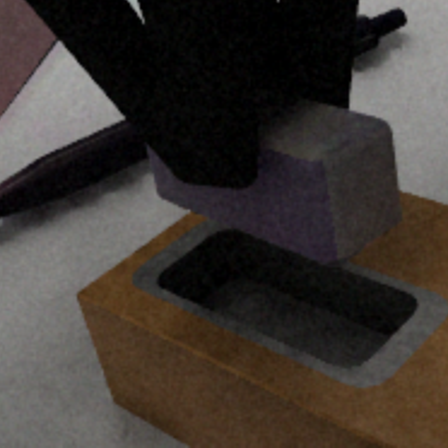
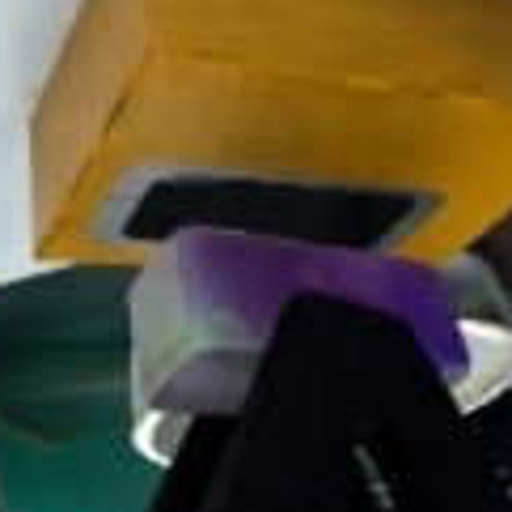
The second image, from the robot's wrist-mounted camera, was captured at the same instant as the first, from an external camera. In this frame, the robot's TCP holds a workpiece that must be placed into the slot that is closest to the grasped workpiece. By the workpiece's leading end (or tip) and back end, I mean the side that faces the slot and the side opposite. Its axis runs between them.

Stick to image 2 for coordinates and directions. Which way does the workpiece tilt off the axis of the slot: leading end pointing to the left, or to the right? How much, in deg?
1° left
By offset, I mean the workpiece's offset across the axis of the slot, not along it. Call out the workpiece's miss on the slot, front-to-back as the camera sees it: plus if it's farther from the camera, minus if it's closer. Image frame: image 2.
-4.5 mm
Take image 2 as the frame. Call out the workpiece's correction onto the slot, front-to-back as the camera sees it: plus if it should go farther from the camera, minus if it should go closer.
+4.5 mm
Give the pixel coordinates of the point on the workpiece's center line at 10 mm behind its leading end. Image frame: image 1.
(263, 151)
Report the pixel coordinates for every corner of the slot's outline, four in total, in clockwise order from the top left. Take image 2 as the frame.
(159, 171), (425, 197), (365, 253), (114, 239)
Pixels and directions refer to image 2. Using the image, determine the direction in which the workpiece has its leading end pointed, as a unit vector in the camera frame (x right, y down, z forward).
[-0.20, -0.73, 0.66]
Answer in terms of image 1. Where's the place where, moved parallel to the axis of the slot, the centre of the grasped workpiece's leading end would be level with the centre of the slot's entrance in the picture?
(287, 270)
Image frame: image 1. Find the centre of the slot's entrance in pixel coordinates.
(280, 290)
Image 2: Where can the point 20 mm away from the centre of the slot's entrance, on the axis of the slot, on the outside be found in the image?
(307, 365)
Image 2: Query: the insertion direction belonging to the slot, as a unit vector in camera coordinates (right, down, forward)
[-0.19, -0.79, 0.58]
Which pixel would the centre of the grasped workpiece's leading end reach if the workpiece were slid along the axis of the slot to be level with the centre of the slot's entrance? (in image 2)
(274, 201)
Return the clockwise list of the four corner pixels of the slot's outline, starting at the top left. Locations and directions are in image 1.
(147, 282), (223, 225), (427, 300), (353, 374)
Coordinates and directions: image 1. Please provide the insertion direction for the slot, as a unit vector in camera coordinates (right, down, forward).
[0.16, 0.88, 0.45]
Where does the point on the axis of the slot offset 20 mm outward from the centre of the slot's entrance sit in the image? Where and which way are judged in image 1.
(252, 169)
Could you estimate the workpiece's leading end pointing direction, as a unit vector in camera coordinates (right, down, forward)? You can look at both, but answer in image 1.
[0.13, 0.92, 0.36]
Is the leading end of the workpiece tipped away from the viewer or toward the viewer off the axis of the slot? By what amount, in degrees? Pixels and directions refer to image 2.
6° away
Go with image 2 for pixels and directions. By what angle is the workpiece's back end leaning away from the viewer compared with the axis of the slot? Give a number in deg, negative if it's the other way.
-6
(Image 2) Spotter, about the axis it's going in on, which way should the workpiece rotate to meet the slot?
Counterclockwise
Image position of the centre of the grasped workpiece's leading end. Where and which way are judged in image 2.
(288, 268)
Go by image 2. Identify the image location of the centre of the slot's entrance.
(275, 217)
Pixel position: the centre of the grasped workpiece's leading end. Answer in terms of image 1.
(275, 216)
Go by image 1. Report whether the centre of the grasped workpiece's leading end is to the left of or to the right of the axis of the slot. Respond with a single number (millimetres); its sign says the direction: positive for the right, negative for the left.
1.6
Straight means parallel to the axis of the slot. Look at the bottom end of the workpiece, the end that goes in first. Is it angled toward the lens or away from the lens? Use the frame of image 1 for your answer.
toward
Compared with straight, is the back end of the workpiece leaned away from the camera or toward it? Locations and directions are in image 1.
Away from the camera
